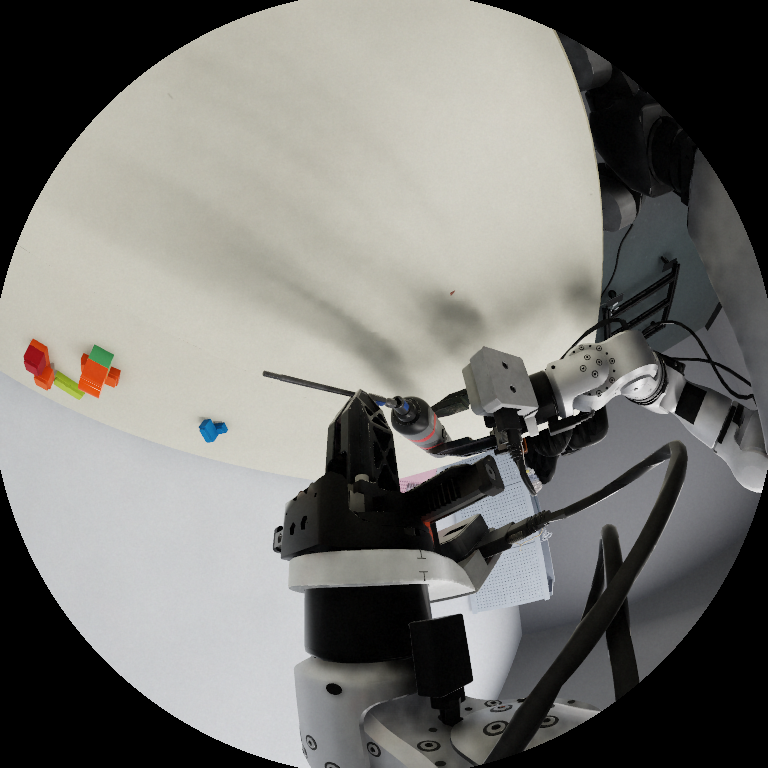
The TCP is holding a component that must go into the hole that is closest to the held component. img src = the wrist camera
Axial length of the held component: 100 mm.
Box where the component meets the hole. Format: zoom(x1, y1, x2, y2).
zoom(330, 350, 430, 450)
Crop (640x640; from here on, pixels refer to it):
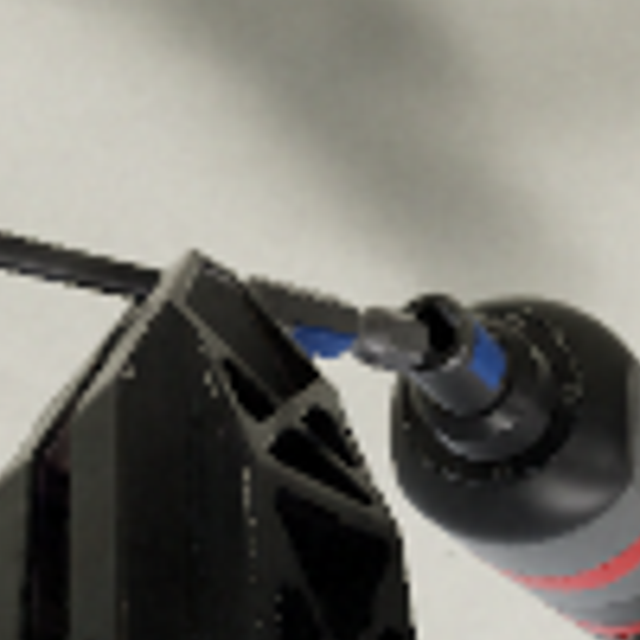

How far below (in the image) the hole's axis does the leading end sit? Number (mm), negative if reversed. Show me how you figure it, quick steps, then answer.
Leading end at [409, 344], hole at [428, 332]
Gap along the axis ≈ 3.3 mm
Pushed straight in, it lands at [419, 354]
Its miss has a component of 20.1 px toward the bottom of the picture
Scale that way ≈ 8.07 px/mm
Offset = 20.1 / 8.07 = 2.5 mm
So: 2.5

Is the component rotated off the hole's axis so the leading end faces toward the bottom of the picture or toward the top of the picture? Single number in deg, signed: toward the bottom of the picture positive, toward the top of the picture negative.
-7

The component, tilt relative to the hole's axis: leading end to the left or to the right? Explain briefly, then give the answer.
Leading end at [409, 344]
50 mm back along its center line: [68, 266]
If it were straight, that would be at [220, 158]
The difference has a component of 169.3 px to the left
At about 9.8 px/mm, that's 169.3 / 9.8 = 17.3 mm
Its back end leans asin(17.3 / 50) = 20° that way, so its leading end points to the right
So: Right
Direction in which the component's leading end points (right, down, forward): [0.66, 0.20, 0.72]
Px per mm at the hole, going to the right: 8.2
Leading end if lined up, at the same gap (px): [418, 322]
